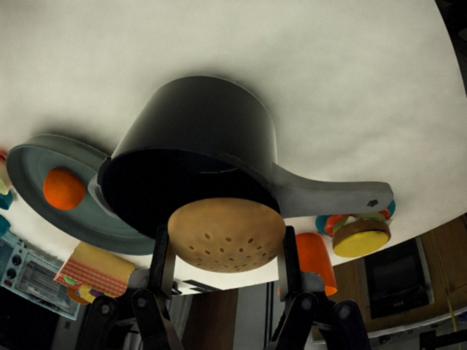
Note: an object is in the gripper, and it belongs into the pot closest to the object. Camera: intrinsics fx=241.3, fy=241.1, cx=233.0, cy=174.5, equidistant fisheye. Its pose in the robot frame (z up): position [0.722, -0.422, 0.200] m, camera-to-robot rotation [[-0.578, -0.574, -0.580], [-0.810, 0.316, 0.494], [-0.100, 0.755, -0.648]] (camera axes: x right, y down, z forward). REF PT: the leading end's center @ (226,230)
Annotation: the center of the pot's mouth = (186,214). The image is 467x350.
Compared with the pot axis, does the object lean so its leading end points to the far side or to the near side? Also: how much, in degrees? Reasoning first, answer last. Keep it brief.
Leading end at (226,230)
20 mm back along its center line: (224,263)
If it were straight, that would be at (222,263)
The difference has a component of 0.2 px to the near side
At about 0.64 px/mm, that's 0.2 / 0.64 = 0.3 mm
Its tail end leans asin(0.3 / 20) = 1° that way, so its leading end points to the far side
Answer: Far side, 1 deg
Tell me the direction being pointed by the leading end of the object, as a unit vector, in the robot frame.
[0.04, 0.06, -1.00]
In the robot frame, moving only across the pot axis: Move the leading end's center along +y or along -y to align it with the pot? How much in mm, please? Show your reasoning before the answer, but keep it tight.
Move right ≈ -25.1 mm, along [-0.72, -0.69, 0.00]
Move to the far side ≈ 7.5 mm, along [-0.69, 0.72, 0.00]
y: -25.1 × -0.69 + 7.5 × 0.72 = 22.7 mm
Answer: +y, 22.7 mm
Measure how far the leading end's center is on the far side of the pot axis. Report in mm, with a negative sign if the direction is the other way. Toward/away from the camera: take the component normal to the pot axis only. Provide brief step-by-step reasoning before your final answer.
Leading end at (226,230), pot at (186,214)
Gap along the axis ≈ 9.6 mm
Pushed straight in, it lands at (228,216)
Its miss has a component of 6.1 px to the near side
Scale that way ≈ 0.82 px/mm
Offset = 6.1 / 0.82 = 7.4 mm
Answer: -7.4
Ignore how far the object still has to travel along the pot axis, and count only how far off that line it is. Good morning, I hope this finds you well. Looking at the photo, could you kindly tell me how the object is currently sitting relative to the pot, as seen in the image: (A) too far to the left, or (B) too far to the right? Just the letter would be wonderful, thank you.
B
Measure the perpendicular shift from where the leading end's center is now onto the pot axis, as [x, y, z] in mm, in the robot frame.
[12.9, 22.8, 0.0]
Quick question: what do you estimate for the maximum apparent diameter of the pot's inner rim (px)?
178 px
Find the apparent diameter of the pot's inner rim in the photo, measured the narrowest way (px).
94 px
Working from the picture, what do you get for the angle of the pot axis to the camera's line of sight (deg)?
61 deg
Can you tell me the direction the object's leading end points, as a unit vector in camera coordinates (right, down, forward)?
[0.03, -0.76, 0.65]
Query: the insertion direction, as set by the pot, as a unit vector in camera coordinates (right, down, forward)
[0.10, -0.76, 0.65]
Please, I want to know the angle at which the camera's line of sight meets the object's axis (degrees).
63 deg
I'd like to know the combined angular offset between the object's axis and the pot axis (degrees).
4 deg
